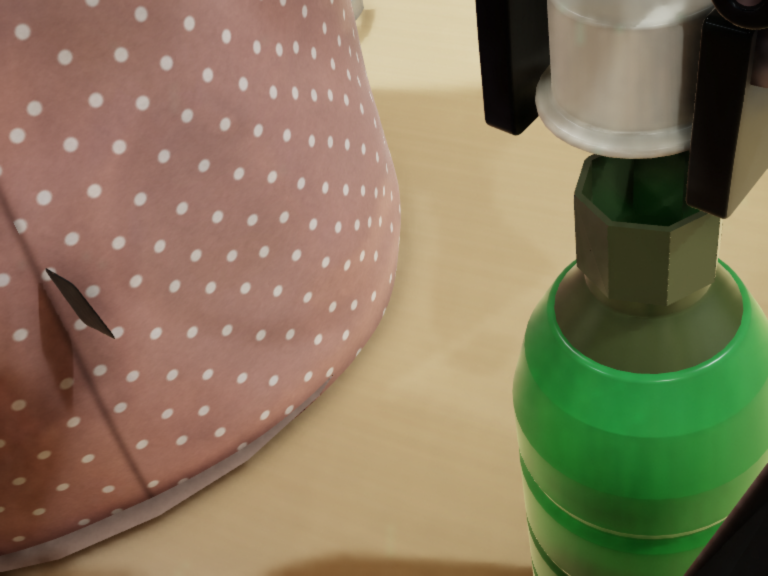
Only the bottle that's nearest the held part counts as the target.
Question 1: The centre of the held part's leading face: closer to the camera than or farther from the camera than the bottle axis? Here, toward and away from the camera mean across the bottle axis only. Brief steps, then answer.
Leading end at [639, 95], bottle at [651, 181]
Gap along the axis ≈ 22.2 mm
Pushed straight on, it lands at [638, 192]
Its miss has a component of 11.6 px closer to the camera
Scale that way ≈ 3.37 px/mm
Offset = 11.6 / 3.37 = 3.4 mm
Answer: Closer
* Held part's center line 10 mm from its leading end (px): [640, 46]
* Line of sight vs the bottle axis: 50 degrees
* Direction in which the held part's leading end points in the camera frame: [0.17, 0.69, 0.70]
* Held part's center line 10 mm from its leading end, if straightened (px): [640, 45]
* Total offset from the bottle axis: 4.2 mm
